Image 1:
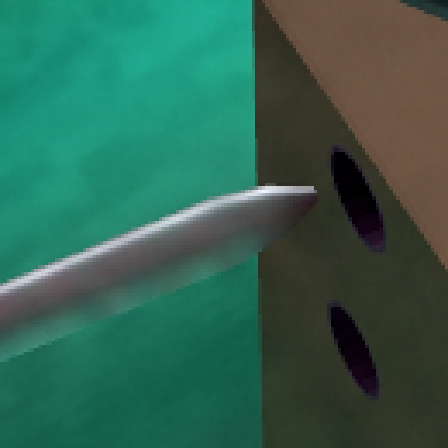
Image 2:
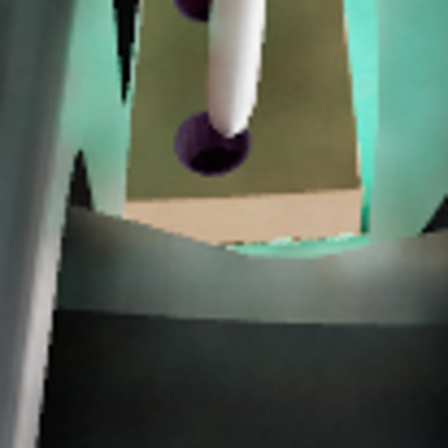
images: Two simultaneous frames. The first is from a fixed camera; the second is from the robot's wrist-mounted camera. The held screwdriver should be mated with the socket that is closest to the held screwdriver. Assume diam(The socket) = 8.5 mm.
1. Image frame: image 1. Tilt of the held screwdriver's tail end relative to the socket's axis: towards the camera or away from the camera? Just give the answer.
Away

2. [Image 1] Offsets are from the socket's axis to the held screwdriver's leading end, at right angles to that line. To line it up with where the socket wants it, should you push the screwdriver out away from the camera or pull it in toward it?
Pull in

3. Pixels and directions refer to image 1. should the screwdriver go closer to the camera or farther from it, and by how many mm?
closer to the camera, 1.0 mm

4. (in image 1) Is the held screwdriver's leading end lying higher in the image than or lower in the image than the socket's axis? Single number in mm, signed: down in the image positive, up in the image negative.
-1.7
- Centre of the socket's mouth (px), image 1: (357, 199)
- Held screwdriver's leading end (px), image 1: (315, 194)
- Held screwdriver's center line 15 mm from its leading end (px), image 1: (143, 263)
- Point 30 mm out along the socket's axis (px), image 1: (22, 350)
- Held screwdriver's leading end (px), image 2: (227, 133)
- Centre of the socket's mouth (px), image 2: (212, 142)
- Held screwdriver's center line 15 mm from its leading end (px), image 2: (233, 68)
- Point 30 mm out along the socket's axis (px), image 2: (195, 25)
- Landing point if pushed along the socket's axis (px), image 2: (228, 142)
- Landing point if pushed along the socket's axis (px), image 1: (345, 181)
